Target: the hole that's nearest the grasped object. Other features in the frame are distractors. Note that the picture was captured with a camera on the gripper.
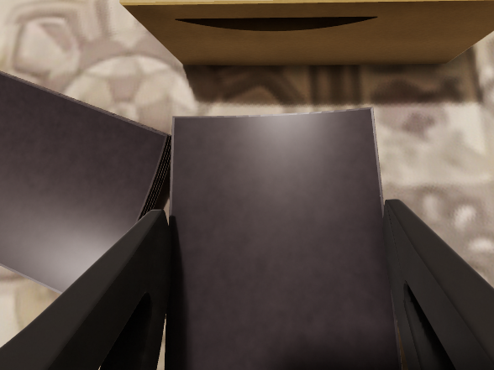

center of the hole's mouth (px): (275, 24)
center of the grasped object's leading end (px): (272, 113)
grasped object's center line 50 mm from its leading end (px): (281, 349)
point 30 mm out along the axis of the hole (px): (275, 137)
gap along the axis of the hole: 24.1 mm
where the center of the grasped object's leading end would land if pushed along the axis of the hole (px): (272, 22)
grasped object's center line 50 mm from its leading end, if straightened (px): (270, 353)
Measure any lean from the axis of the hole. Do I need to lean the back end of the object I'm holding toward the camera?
Yes.
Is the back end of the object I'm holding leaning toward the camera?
No.
